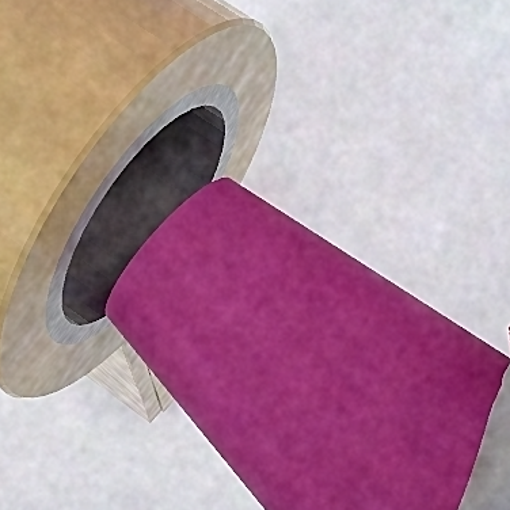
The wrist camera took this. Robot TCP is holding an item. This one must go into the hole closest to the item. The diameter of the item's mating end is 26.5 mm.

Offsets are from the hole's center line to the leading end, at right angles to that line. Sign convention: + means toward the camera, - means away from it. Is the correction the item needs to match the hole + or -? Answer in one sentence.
The correction is -.

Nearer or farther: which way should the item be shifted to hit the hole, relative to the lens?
Farther

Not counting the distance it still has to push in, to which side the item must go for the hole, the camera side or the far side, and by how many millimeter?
To the far side, 1.8 mm.

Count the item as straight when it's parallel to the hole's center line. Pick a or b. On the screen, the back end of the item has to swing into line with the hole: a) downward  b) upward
b

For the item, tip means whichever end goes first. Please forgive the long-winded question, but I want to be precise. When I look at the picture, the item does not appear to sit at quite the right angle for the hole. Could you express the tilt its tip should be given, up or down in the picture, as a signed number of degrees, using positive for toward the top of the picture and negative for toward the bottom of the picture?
-6°

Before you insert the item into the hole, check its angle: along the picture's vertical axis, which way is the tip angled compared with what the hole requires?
Up

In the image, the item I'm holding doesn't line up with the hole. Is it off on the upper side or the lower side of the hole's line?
lower

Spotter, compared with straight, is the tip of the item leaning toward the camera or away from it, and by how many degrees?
Toward the camera, 4°

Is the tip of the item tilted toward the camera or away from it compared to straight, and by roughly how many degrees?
Toward the camera, 4°
